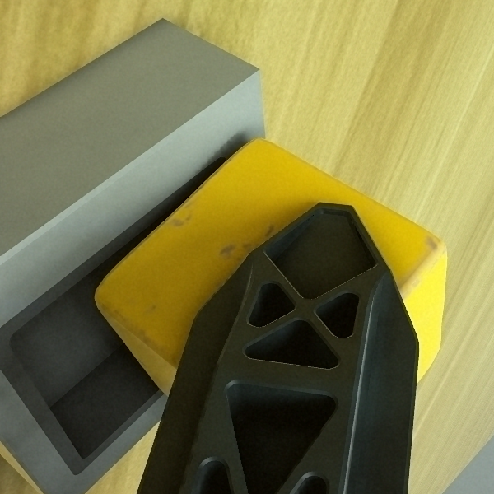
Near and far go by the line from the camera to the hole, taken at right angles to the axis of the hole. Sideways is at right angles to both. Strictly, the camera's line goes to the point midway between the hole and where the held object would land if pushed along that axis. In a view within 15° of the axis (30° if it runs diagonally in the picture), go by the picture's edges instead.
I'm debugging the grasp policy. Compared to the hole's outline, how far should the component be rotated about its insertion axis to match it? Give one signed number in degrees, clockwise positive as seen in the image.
9°
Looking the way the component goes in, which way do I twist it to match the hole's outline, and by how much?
Clockwise, 9°
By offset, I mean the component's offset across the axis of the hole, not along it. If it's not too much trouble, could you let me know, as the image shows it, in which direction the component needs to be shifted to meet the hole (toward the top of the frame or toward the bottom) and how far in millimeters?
Toward the bottom of the frame, 14.5 mm
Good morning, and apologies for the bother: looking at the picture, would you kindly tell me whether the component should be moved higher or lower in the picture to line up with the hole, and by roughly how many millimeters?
Lower, by 14.5 mm
